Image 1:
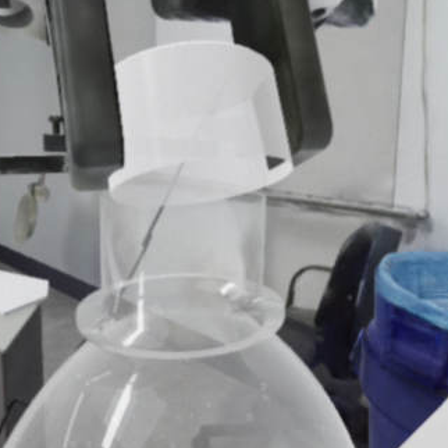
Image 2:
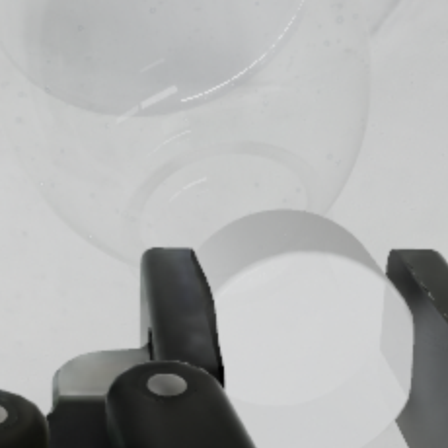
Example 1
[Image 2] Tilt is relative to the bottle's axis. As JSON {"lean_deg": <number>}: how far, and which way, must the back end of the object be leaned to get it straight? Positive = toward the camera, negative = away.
{"lean_deg": -22}
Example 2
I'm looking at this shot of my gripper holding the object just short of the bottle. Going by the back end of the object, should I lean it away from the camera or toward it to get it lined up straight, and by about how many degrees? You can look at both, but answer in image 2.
Away from the camera, 22°
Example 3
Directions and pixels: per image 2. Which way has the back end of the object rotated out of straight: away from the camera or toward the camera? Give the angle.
Toward the camera, 22°
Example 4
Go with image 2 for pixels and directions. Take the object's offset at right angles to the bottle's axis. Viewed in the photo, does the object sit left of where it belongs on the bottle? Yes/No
No
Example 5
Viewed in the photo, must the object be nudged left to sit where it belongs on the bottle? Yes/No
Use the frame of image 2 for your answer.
Yes
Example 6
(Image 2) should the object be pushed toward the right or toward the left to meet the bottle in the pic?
toward the left
